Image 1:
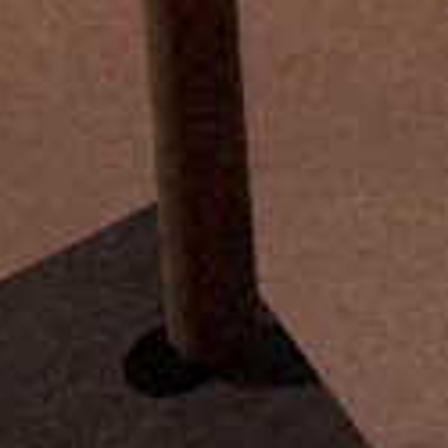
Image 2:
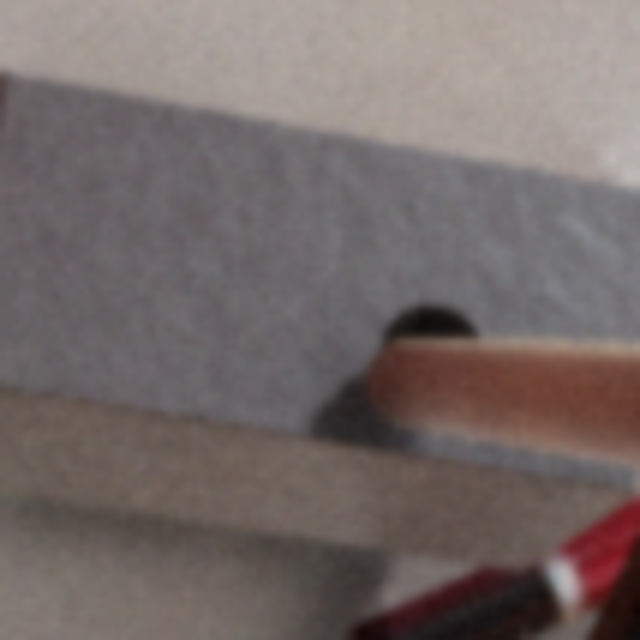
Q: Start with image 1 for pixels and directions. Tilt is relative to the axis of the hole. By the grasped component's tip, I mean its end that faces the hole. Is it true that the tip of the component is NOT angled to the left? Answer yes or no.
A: no
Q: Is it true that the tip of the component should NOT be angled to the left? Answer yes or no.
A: yes
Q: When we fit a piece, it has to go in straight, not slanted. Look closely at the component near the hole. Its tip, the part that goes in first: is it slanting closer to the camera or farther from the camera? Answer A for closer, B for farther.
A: A
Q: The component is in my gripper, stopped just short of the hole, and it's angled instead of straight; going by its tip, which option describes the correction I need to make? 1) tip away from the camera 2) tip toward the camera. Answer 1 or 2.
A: 1
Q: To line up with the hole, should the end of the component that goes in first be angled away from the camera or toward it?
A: away
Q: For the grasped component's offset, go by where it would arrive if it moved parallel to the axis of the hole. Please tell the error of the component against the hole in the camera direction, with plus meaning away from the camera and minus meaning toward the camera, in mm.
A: -2 mm
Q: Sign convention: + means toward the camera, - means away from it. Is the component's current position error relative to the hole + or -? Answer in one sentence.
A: The error is +.
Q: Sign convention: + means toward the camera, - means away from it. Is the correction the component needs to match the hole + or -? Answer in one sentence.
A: The correction is -.
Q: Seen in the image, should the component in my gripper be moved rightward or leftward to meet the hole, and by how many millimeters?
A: Leftward, 3 mm
